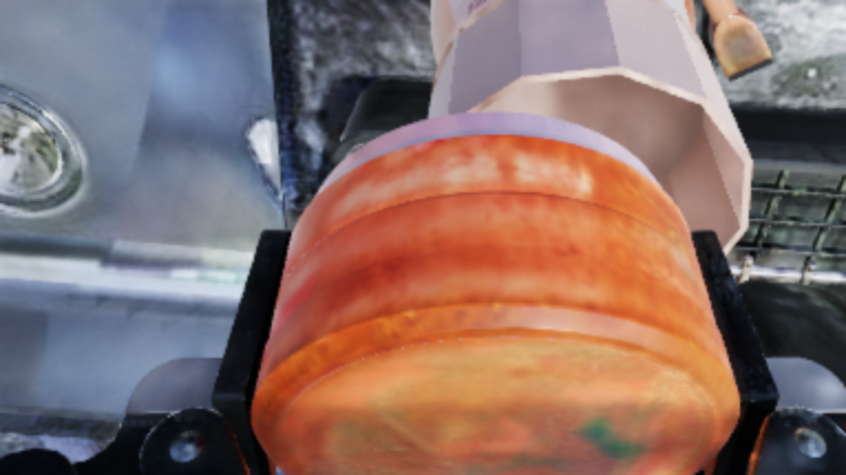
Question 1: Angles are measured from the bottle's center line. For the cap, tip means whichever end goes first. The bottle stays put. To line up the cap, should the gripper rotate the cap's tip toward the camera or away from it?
Rotate the tip 10.3° away from the camera.
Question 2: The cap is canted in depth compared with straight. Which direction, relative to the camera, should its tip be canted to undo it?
Away from the camera
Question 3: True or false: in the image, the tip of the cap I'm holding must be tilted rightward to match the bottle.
True
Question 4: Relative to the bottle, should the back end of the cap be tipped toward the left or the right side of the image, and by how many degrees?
Toward the left side, 2.2 degrees
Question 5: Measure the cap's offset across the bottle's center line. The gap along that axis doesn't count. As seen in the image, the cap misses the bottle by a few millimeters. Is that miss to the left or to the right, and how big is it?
To the left, 18.0 mm
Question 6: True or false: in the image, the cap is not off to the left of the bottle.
False
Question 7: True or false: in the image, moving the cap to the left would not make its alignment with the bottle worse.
False
